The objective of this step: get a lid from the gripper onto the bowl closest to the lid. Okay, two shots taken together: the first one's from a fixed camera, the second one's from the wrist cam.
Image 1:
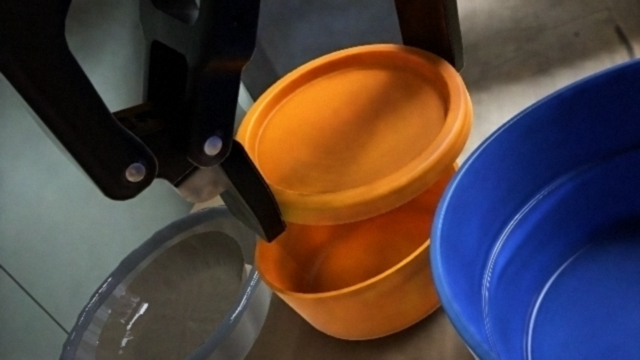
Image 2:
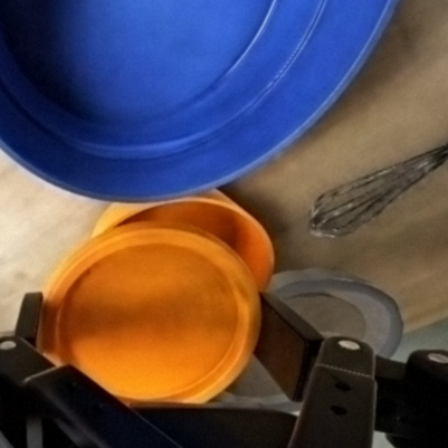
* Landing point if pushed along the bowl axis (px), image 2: x=139, y=284
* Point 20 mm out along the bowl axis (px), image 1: x=327, y=163
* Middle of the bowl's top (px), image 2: x=174, y=280
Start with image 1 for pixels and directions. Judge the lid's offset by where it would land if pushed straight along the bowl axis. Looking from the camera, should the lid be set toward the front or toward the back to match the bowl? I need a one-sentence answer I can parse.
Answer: It should be set toward the front.
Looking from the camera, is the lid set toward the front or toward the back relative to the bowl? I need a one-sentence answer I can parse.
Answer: It is set toward the back.
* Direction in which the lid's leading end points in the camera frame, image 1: [0.29, 0.67, 0.68]
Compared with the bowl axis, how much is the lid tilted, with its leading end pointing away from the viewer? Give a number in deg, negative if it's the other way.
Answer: 14.9
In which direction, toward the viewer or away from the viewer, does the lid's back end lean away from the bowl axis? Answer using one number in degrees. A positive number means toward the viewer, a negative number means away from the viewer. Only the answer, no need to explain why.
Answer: 14.9
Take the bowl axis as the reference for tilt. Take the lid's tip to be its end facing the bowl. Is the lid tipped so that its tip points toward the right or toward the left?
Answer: Its tip points toward the left.
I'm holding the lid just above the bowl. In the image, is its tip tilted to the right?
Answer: No
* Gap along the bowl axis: 23 mm
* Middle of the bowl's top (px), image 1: x=352, y=210
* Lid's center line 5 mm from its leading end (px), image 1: x=345, y=118
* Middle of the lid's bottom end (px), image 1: x=349, y=129
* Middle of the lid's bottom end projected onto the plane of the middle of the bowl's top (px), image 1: x=376, y=183
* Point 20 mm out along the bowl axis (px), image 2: x=183, y=314
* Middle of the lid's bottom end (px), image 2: x=146, y=324
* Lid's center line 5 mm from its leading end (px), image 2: x=149, y=330
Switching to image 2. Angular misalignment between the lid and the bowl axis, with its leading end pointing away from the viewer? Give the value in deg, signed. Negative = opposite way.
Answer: 14.9
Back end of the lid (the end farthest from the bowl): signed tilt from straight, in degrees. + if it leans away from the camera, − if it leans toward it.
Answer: -14.9°
